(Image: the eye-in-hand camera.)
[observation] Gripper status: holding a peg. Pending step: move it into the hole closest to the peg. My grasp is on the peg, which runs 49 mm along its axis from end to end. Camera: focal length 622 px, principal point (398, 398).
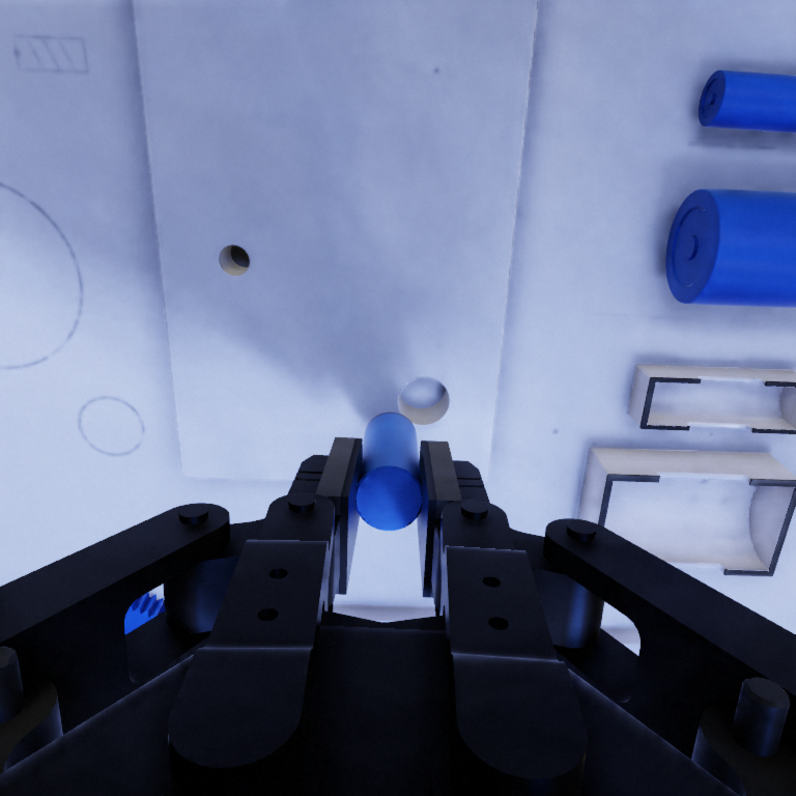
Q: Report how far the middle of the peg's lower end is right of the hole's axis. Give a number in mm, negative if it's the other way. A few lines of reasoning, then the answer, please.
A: Leading end at (390, 436), hole at (423, 401)
Gap along the axis ≈ 15.5 mm
Pushed straight in, it lands at (390, 416)
Its miss has a component of 33.2 px left
Scale that way ≈ 3.04 px/mm
Offset = 33.2 / 3.04 = 10.9 mm
Answer: -10.9
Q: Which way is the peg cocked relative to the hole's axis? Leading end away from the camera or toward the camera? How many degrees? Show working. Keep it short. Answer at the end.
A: Leading end at (390, 436)
30 mm back along its center line: (389, 471)
If it were straight, that would be at (389, 486)
The difference has a component of 14.7 px toward the camera
At about 3.36 px/mm, that's 14.7 / 3.36 = 4.4 mm
Its tail end leans asin(4.4 / 30) = 8° that way, so its leading end points away from the camera
Answer: away, 8°
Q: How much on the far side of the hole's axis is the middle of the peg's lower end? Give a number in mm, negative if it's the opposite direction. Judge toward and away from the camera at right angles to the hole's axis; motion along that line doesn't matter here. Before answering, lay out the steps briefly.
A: Leading end at (390, 436), hole at (423, 401)
Gap along the axis ≈ 15.5 mm
Pushed straight in, it lands at (390, 416)
Its miss has a component of 13.8 px away from the camera
Scale that way ≈ 2.8 px/mm
Offset = 13.8 / 2.8 = 4.9 mm
Answer: 4.9
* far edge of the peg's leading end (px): (391, 461)
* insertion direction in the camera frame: [0.00, -0.37, 0.93]
